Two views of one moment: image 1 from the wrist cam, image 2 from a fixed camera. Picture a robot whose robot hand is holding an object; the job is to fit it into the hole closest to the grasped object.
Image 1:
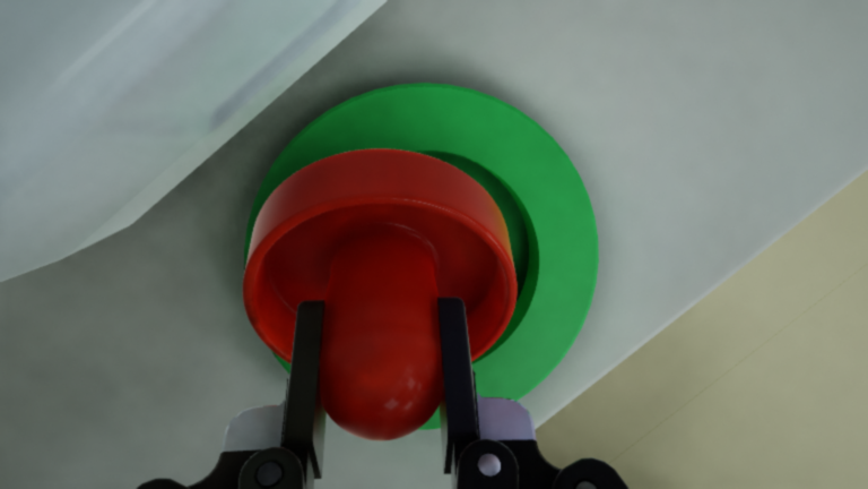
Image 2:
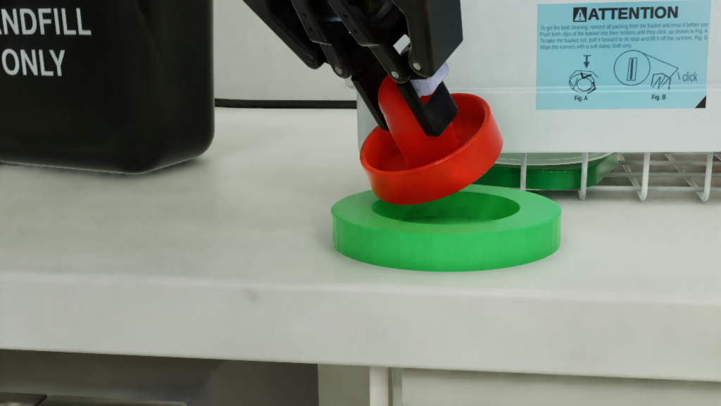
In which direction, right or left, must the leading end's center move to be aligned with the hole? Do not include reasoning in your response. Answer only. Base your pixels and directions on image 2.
right
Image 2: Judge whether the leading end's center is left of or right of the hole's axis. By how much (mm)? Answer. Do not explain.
left, 4 mm
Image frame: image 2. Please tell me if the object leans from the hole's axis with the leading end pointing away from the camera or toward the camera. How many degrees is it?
away, 21.0°
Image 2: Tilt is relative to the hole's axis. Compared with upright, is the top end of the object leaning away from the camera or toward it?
toward
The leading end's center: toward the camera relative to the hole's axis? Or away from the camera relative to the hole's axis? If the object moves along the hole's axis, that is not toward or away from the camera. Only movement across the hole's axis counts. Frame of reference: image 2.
away
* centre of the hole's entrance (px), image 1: (426, 267)
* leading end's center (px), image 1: (382, 255)
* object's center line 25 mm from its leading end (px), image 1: (382, 318)
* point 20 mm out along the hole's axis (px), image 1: (431, 283)
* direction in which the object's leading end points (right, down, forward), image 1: [-0.06, -0.65, 0.76]
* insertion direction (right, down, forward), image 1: [-0.09, -0.20, 0.98]
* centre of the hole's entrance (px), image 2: (445, 206)
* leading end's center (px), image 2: (437, 163)
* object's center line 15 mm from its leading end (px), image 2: (427, 140)
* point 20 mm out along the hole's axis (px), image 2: (445, 168)
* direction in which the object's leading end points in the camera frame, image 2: [0.38, 0.78, 0.49]
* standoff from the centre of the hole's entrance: 20 mm
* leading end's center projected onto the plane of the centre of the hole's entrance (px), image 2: (437, 199)
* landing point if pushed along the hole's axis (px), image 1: (382, 242)
